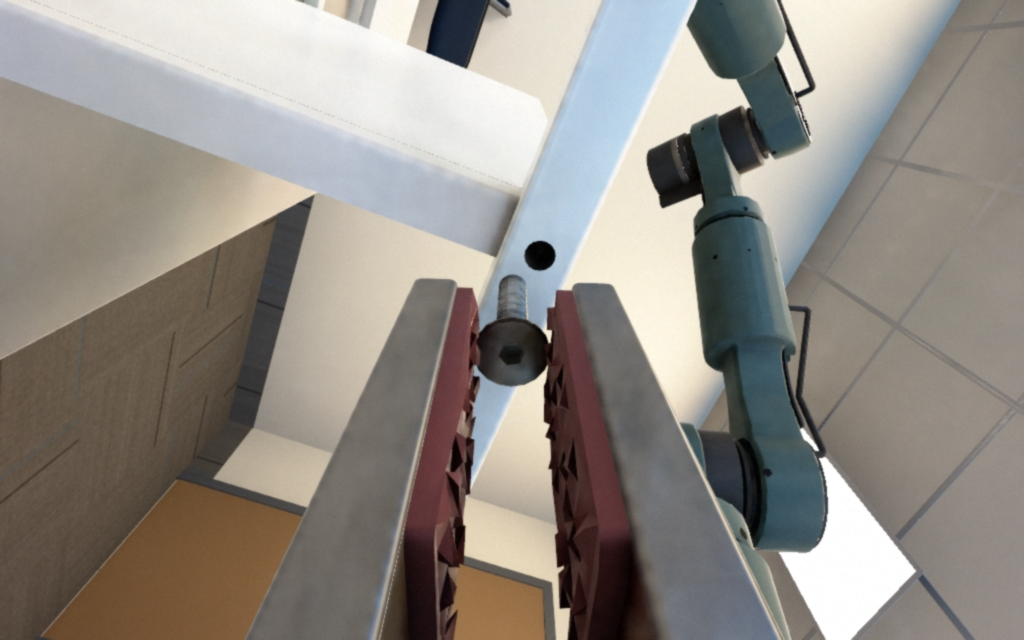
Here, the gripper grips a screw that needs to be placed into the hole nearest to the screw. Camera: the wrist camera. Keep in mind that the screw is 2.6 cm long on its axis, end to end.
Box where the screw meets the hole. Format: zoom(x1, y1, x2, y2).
zoom(400, 190, 570, 360)
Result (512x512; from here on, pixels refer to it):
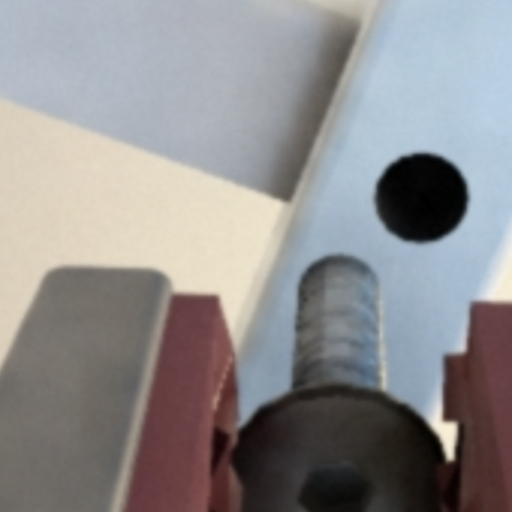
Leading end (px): x=339, y=289
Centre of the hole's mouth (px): x=421, y=198
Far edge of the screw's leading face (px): x=339, y=327
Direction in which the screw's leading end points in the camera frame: [0.01, -0.41, 0.91]
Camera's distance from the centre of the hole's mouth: 11.5 cm
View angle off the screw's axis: 20.6°
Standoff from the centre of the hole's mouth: 17.7 mm
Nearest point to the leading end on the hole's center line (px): x=428, y=292
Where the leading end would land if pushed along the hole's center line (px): x=345, y=196

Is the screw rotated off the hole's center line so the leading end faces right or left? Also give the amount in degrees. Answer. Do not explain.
1.0° left

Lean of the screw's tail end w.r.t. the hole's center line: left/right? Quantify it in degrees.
1.0° right

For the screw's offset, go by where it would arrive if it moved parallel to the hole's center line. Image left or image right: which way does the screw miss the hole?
Image left

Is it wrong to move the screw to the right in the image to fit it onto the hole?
No

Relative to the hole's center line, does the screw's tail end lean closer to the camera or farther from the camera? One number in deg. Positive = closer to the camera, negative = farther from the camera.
0.4
